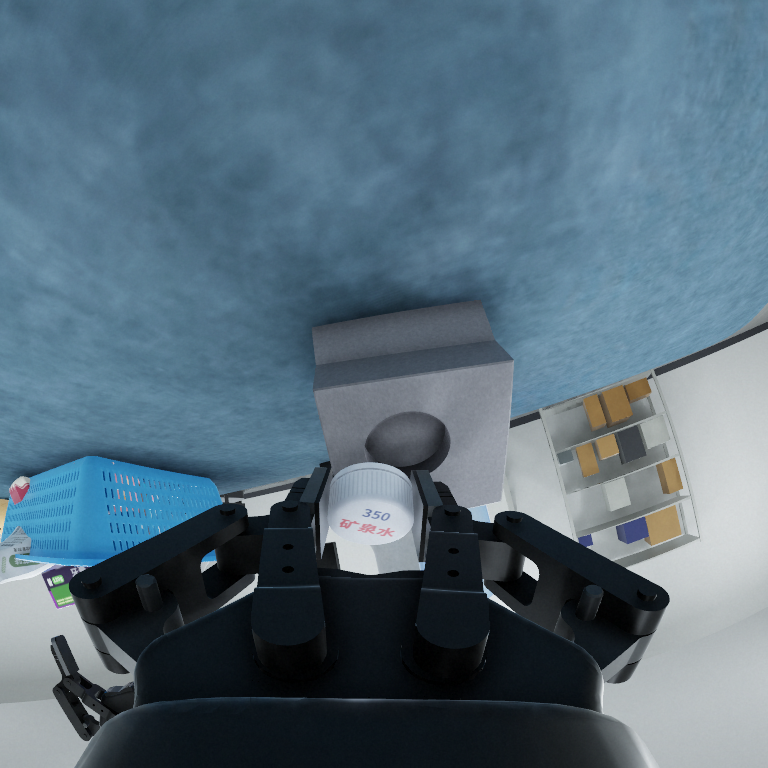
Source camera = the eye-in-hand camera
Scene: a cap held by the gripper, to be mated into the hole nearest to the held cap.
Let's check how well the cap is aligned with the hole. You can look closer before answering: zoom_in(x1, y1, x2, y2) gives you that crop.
zoom_in(220, 320, 510, 610)
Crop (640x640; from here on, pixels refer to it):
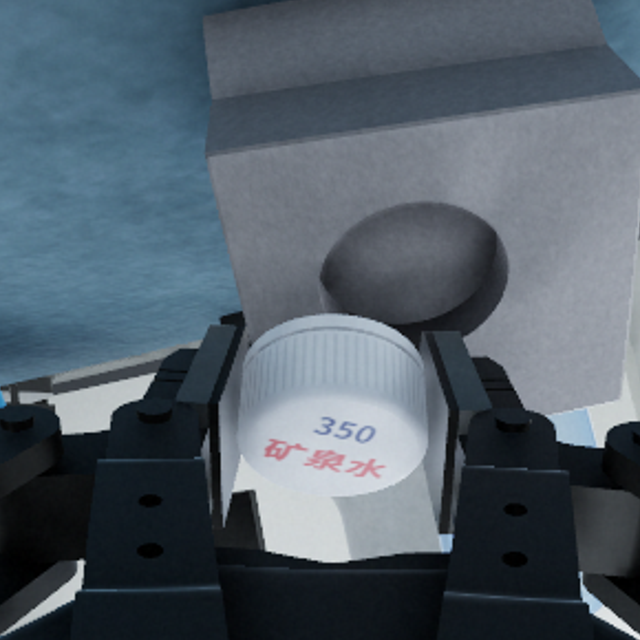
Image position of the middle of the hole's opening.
[415, 283]
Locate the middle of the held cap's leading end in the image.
[333, 375]
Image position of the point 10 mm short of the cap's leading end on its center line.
[332, 418]
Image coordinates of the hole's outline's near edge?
[404, 203]
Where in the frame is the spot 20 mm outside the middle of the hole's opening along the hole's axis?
[431, 349]
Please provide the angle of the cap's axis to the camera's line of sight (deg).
50
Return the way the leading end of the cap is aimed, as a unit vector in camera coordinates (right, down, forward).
[-0.01, -0.56, 0.83]
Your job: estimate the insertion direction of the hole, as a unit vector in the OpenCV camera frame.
[-0.10, -0.47, 0.88]
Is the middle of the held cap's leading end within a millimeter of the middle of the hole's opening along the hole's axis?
no
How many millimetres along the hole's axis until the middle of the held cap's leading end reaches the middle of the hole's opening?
20 mm
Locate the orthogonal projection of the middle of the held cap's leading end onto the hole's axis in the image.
[432, 351]
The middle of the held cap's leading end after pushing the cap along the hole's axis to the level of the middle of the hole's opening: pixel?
[326, 305]
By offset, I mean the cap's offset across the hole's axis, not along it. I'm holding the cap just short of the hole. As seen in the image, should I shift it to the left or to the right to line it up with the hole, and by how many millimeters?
To the right, 18 mm
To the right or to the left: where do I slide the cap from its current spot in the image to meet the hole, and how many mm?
To the right, 18 mm
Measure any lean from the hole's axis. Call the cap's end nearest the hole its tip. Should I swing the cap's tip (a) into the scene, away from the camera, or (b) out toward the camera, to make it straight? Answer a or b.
a
